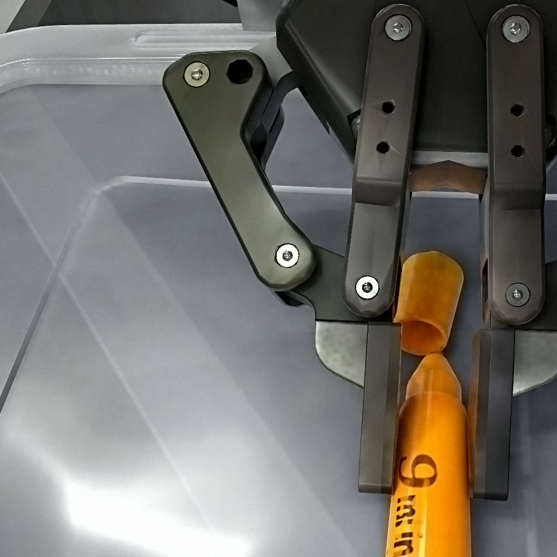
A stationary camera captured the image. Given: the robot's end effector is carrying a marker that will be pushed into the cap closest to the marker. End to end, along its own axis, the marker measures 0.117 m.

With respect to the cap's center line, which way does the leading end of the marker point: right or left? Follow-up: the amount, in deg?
left, 6 deg

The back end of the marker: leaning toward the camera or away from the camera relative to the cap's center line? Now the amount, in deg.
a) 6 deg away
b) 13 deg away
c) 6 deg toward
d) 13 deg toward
d

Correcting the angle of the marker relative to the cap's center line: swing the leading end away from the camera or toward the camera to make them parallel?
toward

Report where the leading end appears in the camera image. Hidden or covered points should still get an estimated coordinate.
[433, 352]

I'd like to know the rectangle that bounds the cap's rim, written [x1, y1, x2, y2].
[394, 320, 443, 353]

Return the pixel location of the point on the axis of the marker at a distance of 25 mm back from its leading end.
[431, 414]

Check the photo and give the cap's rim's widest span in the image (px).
50 px

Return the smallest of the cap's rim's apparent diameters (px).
32 px

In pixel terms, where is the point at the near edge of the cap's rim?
[421, 321]

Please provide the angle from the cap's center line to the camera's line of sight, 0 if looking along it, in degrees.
50 deg

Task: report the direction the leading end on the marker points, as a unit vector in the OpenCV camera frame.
[0.10, -0.63, 0.77]

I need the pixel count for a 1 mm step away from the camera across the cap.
2.3

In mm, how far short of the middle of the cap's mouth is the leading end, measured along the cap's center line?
4.2 mm

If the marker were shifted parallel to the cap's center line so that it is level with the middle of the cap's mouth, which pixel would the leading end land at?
[435, 341]

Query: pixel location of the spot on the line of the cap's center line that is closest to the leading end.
[416, 348]
